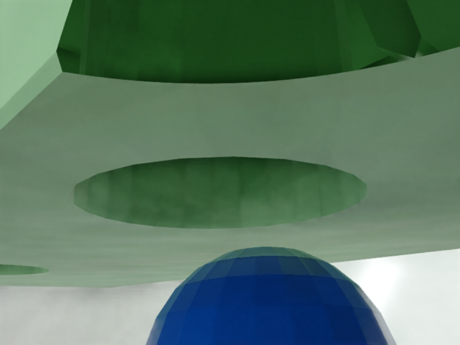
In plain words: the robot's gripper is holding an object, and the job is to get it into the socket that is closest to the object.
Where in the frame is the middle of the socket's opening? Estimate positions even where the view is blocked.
(220, 203)

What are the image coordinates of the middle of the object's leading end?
(264, 250)

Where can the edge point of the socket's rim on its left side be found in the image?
(78, 208)

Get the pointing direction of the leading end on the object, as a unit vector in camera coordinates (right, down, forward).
[-0.01, -0.91, 0.41]

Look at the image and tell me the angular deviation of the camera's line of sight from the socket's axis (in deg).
77

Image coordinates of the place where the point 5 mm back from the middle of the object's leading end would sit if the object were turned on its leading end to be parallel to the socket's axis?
(266, 307)

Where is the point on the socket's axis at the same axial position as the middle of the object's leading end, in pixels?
(220, 242)

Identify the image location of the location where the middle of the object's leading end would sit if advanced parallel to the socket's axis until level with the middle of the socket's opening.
(262, 216)

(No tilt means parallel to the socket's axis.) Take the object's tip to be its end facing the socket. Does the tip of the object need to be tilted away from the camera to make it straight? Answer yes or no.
no

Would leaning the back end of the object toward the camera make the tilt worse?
Yes

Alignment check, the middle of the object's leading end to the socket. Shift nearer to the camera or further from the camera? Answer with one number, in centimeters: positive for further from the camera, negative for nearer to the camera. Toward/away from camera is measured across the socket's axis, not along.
-0.58

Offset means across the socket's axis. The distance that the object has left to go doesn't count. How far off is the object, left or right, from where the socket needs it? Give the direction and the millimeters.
3.7 mm right

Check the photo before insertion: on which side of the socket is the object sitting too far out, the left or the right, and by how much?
The right, 3.7 mm

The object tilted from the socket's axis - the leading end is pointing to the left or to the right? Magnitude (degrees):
1° right

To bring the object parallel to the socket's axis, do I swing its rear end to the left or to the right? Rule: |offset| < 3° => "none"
none
